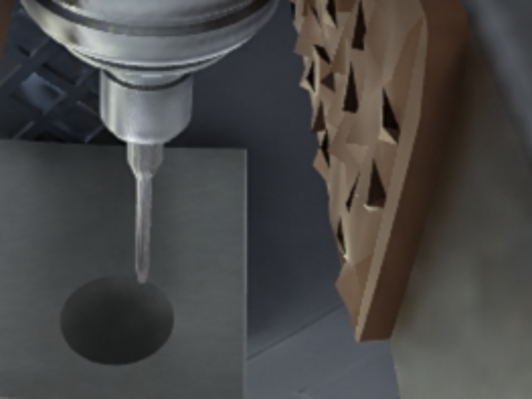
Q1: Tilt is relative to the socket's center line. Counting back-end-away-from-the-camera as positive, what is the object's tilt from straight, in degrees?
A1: 4 degrees
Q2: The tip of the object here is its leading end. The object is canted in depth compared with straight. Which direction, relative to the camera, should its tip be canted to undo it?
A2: Away from the camera
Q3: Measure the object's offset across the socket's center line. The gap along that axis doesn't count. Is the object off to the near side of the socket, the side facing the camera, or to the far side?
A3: far
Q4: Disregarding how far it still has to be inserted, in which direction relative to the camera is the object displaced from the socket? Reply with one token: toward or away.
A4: away
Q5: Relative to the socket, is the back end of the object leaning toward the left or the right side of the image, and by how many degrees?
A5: Toward the right side, 4 degrees
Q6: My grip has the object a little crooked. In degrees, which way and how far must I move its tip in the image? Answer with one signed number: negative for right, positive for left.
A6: -4°
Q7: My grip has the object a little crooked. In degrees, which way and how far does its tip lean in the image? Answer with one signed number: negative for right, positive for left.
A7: 4°
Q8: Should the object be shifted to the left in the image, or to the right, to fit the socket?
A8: It should be shifted to the left.
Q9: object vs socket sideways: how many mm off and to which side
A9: 3.6 mm, right
